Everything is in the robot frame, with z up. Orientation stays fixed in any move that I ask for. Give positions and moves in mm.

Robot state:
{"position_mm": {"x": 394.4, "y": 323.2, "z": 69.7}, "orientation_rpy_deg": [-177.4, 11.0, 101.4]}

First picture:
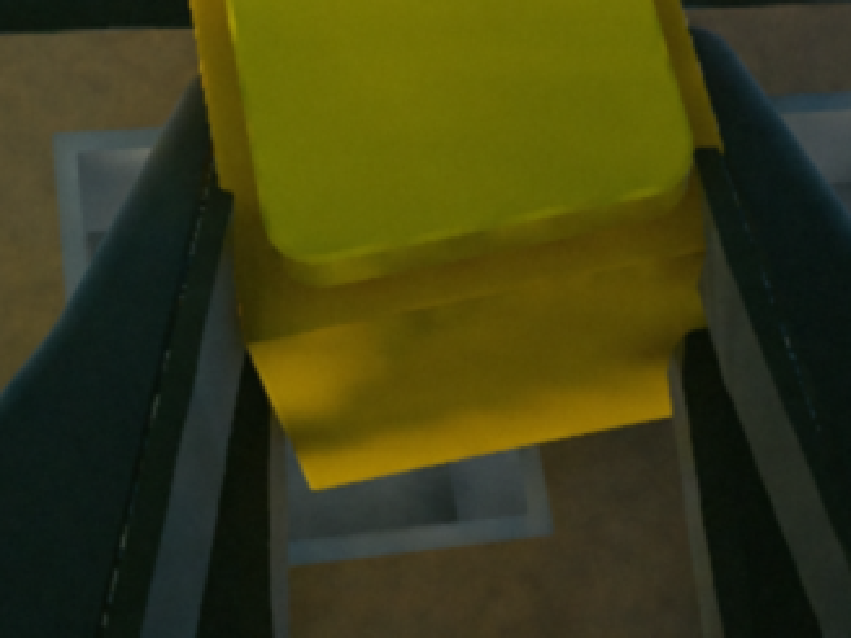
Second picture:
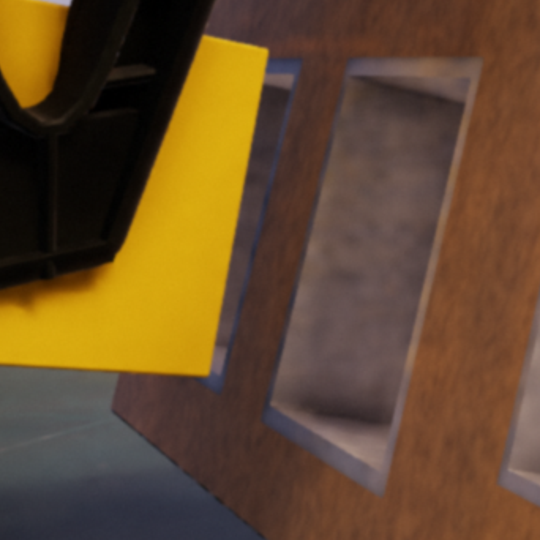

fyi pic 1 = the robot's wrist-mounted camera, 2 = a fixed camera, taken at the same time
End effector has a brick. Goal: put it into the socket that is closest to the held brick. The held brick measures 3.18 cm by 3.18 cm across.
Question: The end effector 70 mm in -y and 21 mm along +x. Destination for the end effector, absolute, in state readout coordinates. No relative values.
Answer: {"x": 415.4, "y": 253.2, "z": 69.7}
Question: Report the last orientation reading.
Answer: [-177.4, 11.0, 101.4]
